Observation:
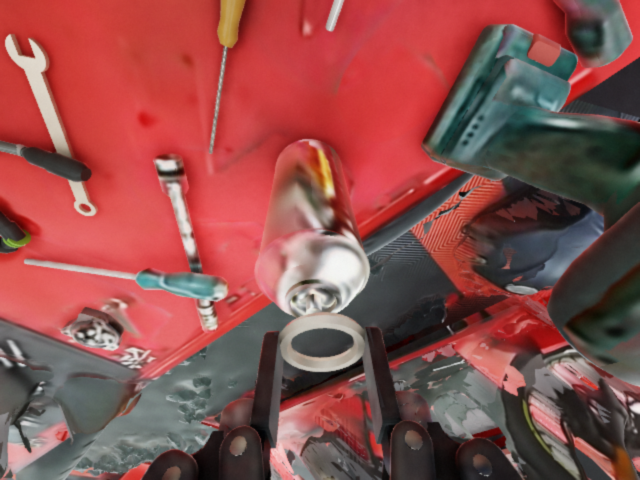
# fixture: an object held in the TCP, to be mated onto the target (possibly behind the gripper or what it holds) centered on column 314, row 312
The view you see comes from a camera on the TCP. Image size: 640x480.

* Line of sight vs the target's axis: 53°
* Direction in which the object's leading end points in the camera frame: [-0.03, -0.60, 0.80]
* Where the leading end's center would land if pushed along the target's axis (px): (320, 312)
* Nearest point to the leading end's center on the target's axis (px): (314, 338)
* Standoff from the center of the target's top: 14.6 mm
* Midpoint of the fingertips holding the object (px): (322, 338)
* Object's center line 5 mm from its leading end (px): (322, 348)
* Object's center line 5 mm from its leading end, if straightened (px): (322, 348)
